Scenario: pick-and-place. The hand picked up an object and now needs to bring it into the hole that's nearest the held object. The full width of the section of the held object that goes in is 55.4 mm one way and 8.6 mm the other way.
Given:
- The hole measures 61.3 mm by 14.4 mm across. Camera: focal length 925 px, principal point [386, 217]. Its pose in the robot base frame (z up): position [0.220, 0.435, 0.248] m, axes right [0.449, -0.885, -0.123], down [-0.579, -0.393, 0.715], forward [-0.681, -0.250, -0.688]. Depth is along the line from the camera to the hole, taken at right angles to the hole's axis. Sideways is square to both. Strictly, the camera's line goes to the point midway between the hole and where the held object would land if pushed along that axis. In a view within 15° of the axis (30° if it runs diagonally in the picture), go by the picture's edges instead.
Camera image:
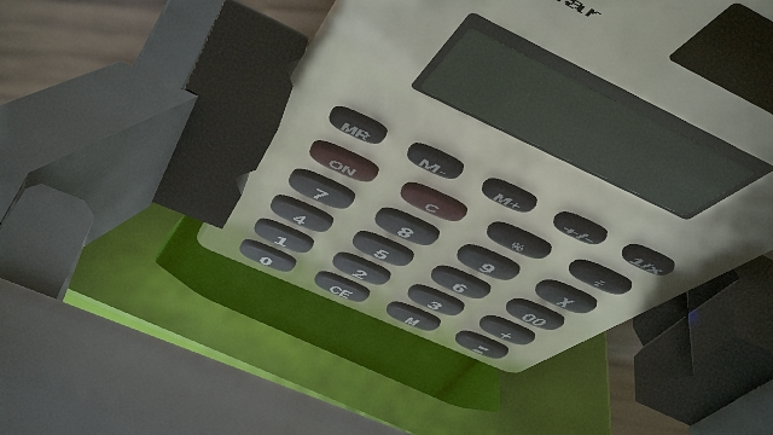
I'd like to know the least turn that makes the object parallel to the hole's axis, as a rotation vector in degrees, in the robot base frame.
[1, 14, -3]
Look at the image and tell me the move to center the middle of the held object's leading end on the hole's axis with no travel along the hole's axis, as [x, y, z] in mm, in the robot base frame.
[0.0, -0.2, 0.1]
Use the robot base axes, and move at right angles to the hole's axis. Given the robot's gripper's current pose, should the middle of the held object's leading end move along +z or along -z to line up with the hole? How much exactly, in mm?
0 mm
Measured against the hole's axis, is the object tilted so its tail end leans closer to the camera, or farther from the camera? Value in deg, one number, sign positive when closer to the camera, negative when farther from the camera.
+14
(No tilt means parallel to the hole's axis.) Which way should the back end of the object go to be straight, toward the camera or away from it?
Away from the camera, by 14°.
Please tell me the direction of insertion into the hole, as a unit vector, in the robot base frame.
[-1.00, 0.06, 0.00]
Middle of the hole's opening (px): [342, 317]
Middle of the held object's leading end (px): [361, 295]
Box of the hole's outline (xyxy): [155, 211, 499, 410]
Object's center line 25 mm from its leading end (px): [435, 237]
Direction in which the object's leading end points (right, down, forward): [-0.41, 0.38, 0.83]
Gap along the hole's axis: 7 mm
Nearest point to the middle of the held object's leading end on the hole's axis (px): [362, 296]
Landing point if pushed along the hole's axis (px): [341, 316]
